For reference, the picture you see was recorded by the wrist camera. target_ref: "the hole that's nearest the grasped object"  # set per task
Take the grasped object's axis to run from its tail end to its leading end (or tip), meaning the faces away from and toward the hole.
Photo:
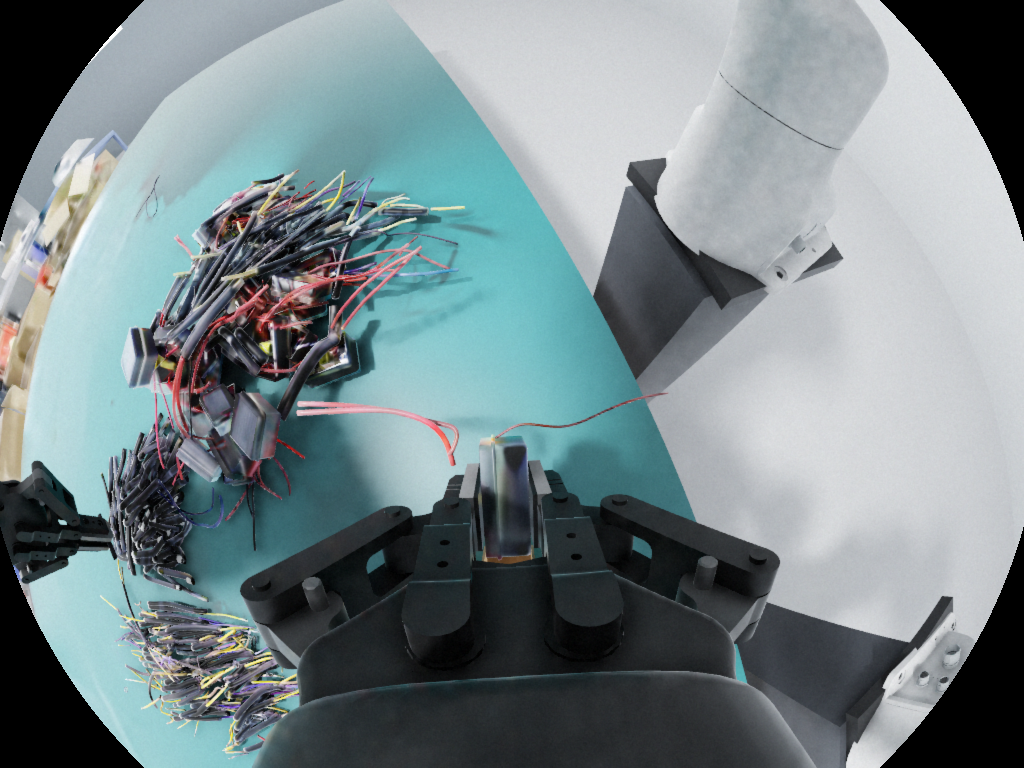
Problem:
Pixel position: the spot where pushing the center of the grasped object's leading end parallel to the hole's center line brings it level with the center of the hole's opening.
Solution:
[508, 567]
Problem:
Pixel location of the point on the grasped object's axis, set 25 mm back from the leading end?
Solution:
[504, 492]
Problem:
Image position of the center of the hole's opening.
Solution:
[508, 561]
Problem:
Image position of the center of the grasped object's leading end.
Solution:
[507, 547]
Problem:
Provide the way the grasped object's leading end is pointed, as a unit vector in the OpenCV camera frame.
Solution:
[0.05, 1.00, 0.00]
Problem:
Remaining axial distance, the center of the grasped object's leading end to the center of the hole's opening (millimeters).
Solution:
10 mm
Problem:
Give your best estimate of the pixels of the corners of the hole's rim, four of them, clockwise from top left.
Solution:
[486, 546], [530, 544], [534, 578], [481, 580]
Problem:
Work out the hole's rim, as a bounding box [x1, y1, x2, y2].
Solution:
[481, 544, 534, 580]
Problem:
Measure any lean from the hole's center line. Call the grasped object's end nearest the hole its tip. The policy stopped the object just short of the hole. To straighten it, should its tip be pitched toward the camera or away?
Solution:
Its tip should be pitched away from the camera.
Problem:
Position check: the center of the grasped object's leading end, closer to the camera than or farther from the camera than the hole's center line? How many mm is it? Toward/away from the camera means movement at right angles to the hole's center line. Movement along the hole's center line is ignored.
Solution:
5 mm closer
